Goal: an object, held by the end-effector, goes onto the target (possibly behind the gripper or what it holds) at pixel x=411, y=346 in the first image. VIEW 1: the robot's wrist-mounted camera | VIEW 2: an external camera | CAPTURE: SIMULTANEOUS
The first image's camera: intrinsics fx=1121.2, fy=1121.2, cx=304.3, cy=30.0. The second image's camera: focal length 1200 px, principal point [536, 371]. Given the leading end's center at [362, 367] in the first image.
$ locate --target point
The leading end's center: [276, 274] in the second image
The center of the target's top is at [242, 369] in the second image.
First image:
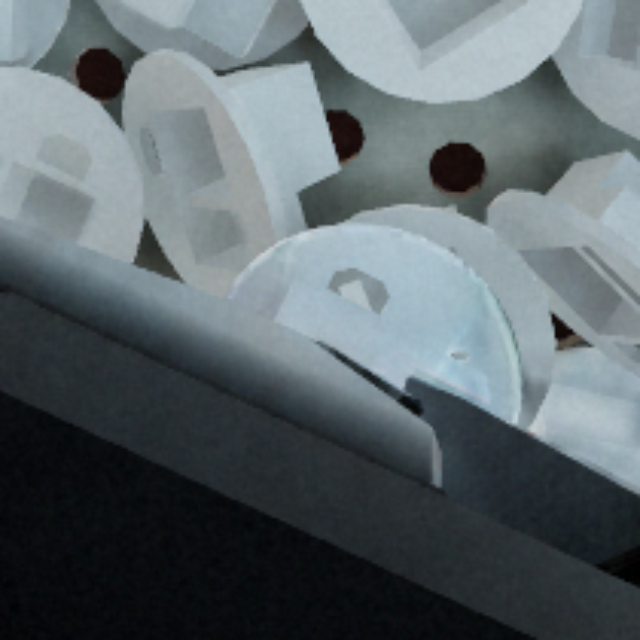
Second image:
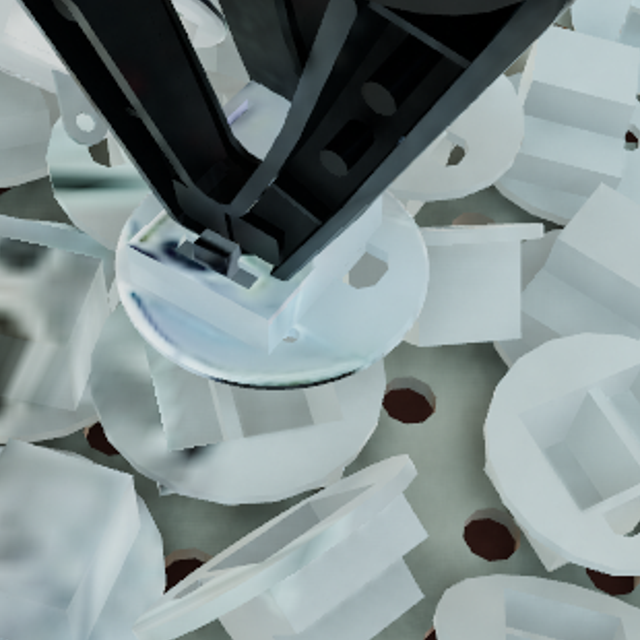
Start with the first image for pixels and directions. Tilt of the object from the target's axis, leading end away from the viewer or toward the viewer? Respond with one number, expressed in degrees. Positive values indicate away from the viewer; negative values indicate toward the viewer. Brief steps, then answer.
Leading end at [362, 367]
10 mm back along its center line: [355, 414]
If it were straight, that would be at [357, 408]
The difference has a component of 6.7 px away from the viewer
At about 9.68 px/mm, that's 6.7 / 9.68 = 0.7 mm
Its back end leans asin(0.7 / 10) = 4° that way, so its leading end points toward the viewer
Answer: -4

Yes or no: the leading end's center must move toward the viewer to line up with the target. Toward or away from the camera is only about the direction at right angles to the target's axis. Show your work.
The first image: leading end at [362, 367], target at [411, 346]
The second image: leading end at [276, 274], target at [242, 369]
Let g be the gap along the axis, d the offset away from the first image's camera, and s the offset to the right in the first image
s ≈ -5.3 mm
In the first image it looks 2.3 mm out along the axis: 0.37 g + 0.93 d + 0.05 s = 2.3
In the second image it looks 10.8 mm out along the axis: 0.55 g + 0.12 d - 0.82 s = 10.8
Solving: g = 12.2 mm, d = -2.1 mm
Answer: No
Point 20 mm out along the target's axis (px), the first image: [410, 424]
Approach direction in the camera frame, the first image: [0.10, -0.11, 0.99]
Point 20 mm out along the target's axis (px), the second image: [250, 262]
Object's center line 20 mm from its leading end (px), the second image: [275, 143]
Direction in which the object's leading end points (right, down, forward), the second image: [-0.17, 0.58, 0.80]
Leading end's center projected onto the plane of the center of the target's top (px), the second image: [269, 336]
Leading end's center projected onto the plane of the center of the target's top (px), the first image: [367, 325]
